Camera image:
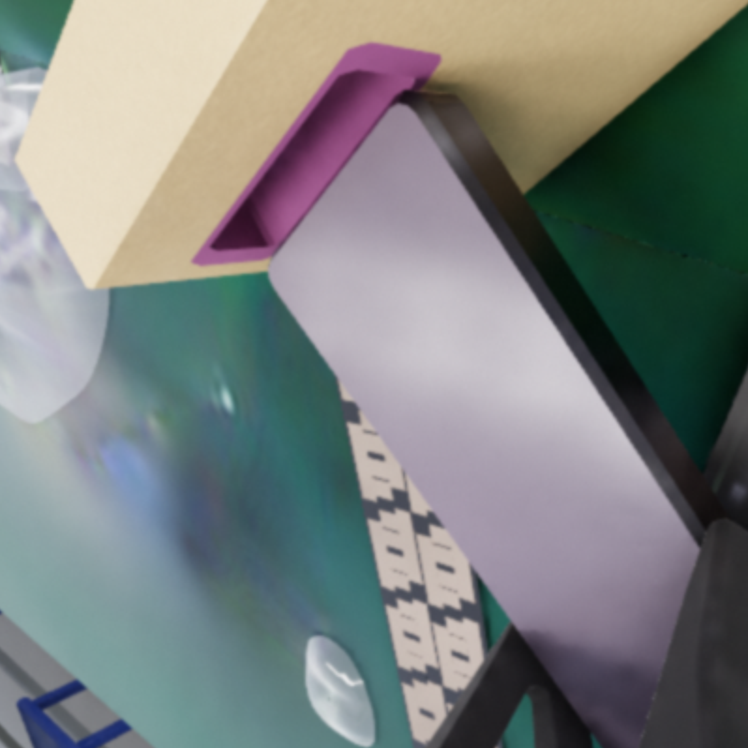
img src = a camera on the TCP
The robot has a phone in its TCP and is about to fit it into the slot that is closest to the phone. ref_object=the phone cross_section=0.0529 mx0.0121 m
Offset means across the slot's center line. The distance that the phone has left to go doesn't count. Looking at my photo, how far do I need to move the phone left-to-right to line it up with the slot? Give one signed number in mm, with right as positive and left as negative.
-5 mm

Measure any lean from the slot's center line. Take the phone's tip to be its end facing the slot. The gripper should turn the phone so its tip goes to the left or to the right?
So the tip goes to the right.

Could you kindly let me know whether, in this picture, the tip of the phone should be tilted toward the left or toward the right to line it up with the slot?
The tip should be tilted toward the right.

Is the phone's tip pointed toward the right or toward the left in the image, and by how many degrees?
Toward the left, 7°

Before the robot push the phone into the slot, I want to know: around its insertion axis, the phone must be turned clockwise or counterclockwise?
Counterclockwise

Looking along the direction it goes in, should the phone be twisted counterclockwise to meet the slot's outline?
Yes.
